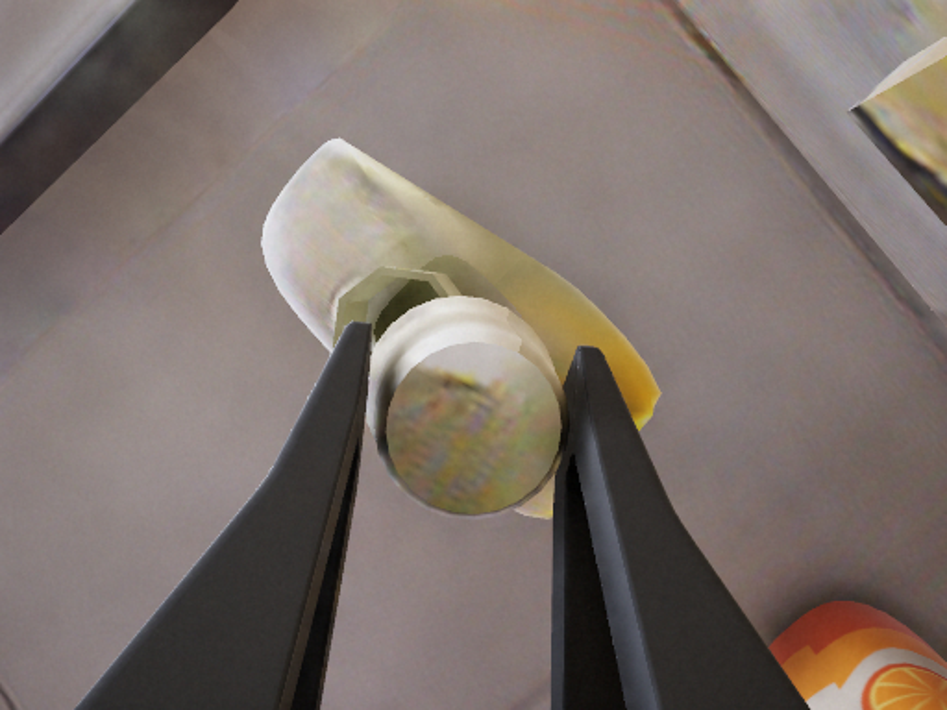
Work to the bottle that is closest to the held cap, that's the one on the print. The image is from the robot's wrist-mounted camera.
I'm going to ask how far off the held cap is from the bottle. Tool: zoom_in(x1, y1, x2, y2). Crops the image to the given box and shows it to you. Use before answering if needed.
zoom_in(240, 210, 720, 690)
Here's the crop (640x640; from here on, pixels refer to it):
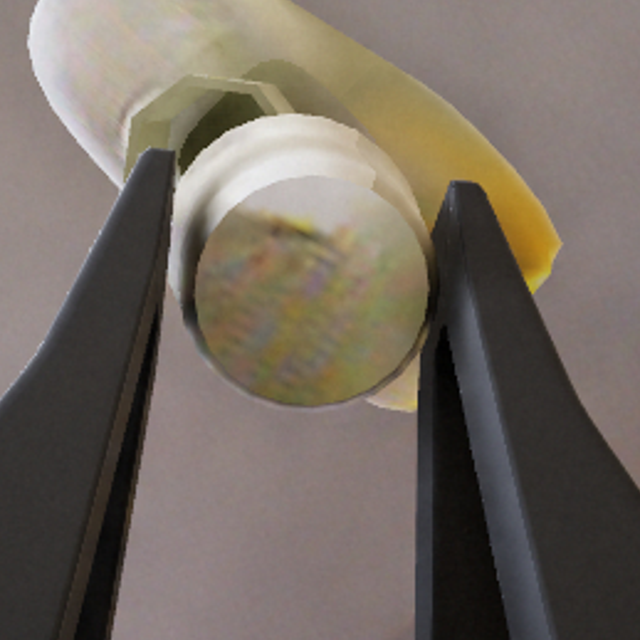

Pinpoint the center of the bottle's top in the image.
[210, 164]

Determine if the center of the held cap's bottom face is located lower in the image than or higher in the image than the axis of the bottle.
lower

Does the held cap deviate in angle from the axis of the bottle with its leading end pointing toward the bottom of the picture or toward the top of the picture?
up

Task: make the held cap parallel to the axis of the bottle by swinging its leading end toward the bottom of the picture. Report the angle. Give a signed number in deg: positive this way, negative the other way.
4

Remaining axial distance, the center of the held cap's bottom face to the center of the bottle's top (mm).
Hard to tell when looking along the axis: about 7 to 25 mm. A side view would settle it.

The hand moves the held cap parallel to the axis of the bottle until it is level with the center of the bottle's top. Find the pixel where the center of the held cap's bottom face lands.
[306, 223]

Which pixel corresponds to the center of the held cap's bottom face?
[292, 240]

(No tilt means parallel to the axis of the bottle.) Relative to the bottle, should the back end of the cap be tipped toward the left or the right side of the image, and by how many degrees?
Toward the left side, 10 degrees

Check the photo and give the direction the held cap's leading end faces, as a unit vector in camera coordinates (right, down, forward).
[-0.09, -0.15, 0.98]

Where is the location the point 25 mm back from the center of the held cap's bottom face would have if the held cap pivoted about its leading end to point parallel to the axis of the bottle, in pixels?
[267, 271]
